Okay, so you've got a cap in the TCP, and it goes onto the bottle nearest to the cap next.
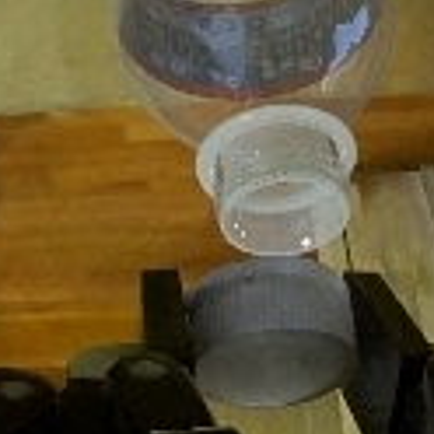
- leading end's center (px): (265, 302)
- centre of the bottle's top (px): (285, 219)
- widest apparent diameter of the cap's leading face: 167 px
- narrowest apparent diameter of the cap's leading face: 89 px
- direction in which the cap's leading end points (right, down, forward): [0.02, -0.82, 0.56]
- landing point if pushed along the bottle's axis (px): (257, 229)

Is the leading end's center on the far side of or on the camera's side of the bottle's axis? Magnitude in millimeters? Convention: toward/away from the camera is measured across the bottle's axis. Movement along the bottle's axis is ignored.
2.1 mm to the far side

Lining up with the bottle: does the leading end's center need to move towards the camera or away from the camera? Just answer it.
towards

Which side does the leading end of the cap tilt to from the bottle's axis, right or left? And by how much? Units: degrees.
1° left

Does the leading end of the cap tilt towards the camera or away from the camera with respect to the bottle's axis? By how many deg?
1° away

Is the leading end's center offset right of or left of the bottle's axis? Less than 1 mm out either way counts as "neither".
left
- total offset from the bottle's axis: 6.0 mm
